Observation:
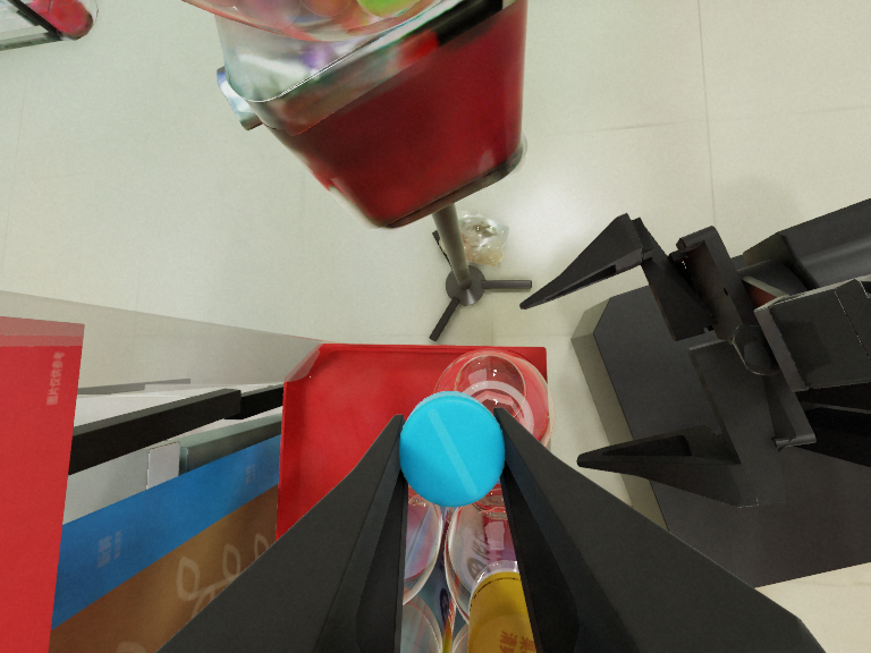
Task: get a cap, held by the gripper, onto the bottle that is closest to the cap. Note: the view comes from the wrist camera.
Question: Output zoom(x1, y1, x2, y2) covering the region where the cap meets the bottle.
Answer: zoom(290, 330, 560, 600)
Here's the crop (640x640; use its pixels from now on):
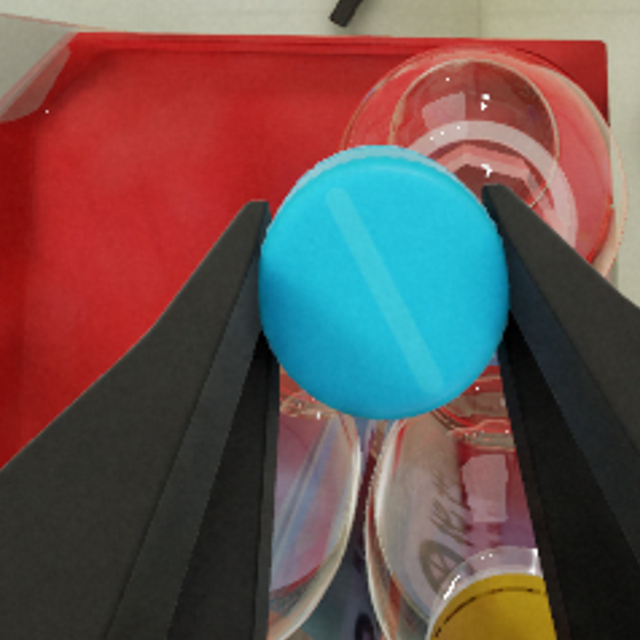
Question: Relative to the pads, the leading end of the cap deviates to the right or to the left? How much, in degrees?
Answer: 0°
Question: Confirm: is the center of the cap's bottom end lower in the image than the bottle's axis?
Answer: yes
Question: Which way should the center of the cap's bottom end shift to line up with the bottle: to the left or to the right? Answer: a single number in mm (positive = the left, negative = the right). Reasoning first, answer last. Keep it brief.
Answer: Leading end at [379, 255], bottle at [478, 240]
Gap along the axis ≈ 6.4 mm
Pushed straight on, it lands at [383, 246]
Its miss has a component of 94.5 px to the left
Scale that way ≈ 7.08 px/mm
Offset = 94.5 / 7.08 = 13.3 mm
=> -13.3
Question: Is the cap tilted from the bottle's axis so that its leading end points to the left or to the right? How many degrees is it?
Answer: 8° left
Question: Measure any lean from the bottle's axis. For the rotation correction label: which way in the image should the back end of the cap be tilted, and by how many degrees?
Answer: Left, 8°
